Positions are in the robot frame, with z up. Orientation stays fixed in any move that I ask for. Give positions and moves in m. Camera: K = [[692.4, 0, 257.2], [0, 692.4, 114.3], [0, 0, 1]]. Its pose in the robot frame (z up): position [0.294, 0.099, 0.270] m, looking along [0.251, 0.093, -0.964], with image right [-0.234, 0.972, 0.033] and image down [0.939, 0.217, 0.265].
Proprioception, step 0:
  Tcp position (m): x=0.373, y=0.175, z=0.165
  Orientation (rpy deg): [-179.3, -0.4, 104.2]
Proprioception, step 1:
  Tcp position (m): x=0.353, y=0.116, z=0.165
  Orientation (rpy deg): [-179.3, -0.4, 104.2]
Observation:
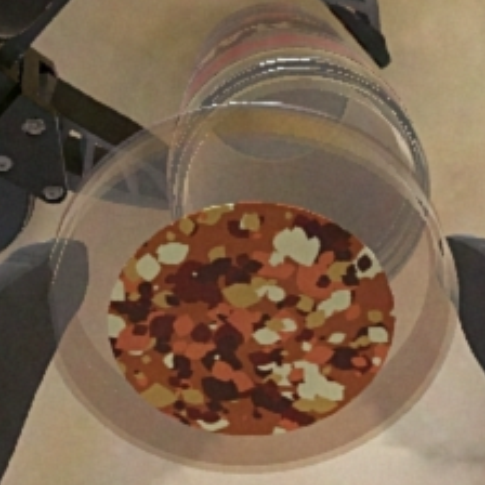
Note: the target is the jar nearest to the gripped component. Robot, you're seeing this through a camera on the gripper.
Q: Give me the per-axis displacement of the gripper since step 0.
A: x=-0.020, y=-0.059, z=0.000

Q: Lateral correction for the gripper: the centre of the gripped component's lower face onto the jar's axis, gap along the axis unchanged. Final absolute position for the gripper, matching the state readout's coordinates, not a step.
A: x=0.353, y=0.129, z=0.165

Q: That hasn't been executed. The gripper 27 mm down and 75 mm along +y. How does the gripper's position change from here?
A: x=0.000, y=0.075, z=-0.027

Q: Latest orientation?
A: [-179.3, -0.4, 104.2]
